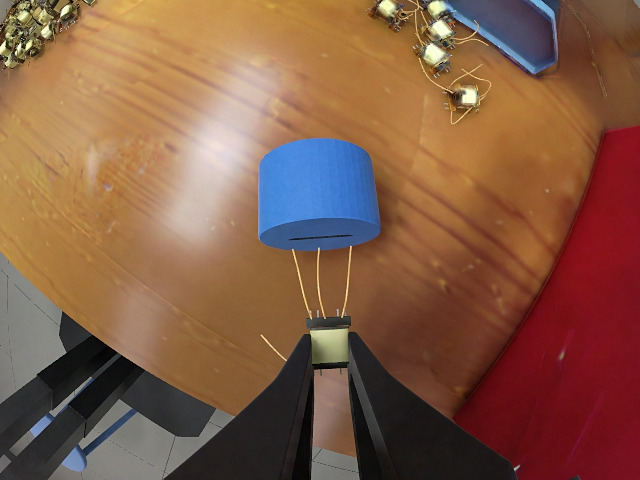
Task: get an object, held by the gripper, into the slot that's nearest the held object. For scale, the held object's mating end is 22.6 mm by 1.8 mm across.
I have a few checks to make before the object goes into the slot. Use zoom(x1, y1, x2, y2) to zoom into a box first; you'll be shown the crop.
zoom(200, 180, 450, 430)
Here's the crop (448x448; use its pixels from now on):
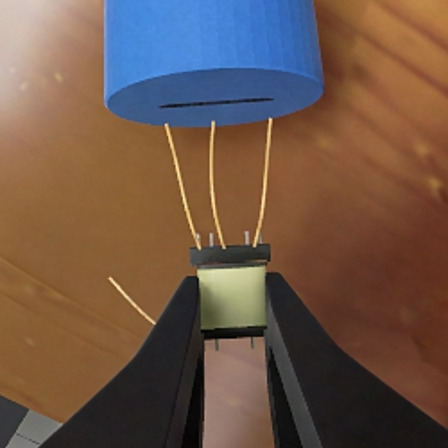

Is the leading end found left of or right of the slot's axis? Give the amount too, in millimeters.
right, 0.5 mm

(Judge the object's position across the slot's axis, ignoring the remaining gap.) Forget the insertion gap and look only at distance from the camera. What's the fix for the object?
Move it away from the camera.

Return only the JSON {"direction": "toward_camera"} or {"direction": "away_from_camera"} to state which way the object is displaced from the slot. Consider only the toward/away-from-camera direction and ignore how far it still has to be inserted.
{"direction": "toward_camera"}

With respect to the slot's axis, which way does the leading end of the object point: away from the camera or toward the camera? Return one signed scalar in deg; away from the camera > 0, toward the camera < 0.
-1

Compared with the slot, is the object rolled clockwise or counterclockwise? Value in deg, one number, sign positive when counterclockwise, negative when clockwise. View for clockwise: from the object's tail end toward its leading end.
-1

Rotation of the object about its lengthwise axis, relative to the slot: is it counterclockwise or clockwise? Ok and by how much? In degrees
clockwise, 1°

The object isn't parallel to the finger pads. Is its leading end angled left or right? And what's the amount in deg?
left, 1°
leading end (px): (218,120)
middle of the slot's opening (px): (215,103)
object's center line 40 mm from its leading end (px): (228,313)
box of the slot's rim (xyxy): [166, 98, 264, 107]
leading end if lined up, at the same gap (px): (217,132)
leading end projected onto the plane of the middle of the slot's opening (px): (216,88)
